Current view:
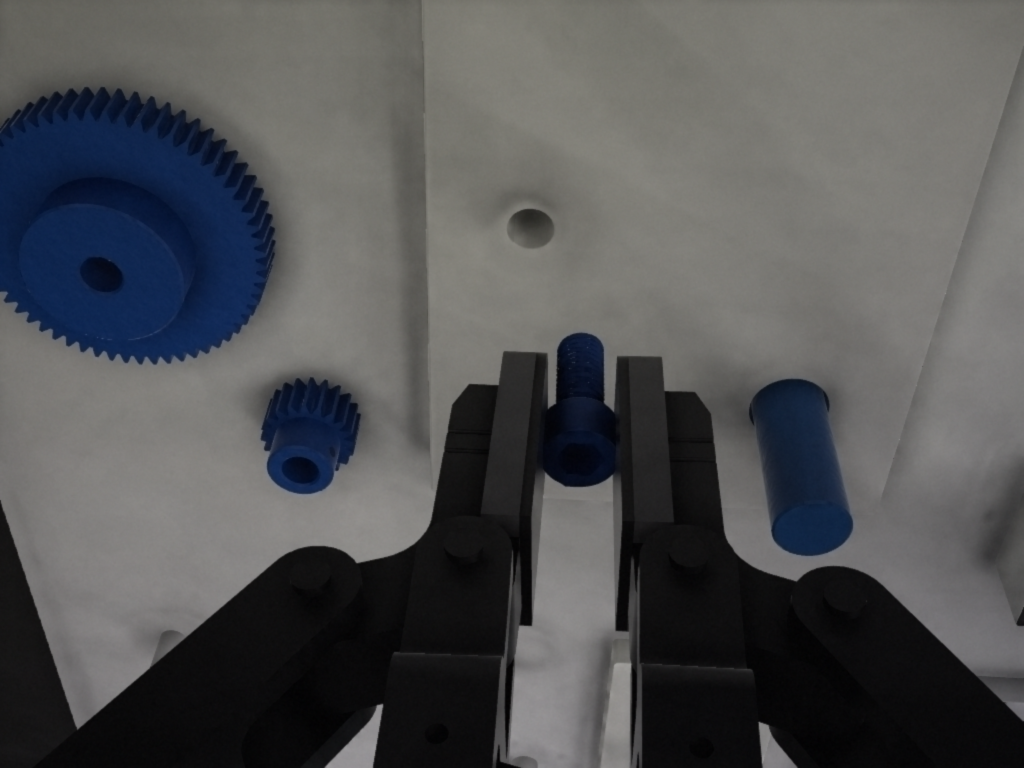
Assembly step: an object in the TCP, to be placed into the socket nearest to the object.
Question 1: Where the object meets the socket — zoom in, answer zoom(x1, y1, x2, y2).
zoom(420, 110, 850, 540)
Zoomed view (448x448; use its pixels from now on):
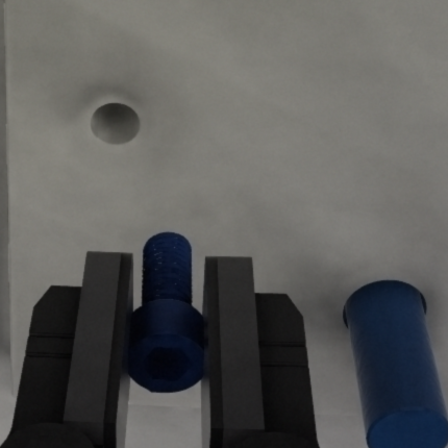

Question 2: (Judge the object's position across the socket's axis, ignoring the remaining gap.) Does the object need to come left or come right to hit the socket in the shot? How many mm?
Left, 9.8 mm

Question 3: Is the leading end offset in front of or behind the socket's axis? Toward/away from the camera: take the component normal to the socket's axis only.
In front

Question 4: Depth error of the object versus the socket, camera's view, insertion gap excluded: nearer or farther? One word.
nearer
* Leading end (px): (167,249)
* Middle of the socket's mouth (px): (115,124)
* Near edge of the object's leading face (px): (168,230)
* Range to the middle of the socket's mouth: 24.0 cm
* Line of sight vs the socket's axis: 32.6°
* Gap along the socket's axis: 41.1 mm
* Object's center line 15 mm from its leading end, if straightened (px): (166,311)
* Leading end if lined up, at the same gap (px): (106,262)
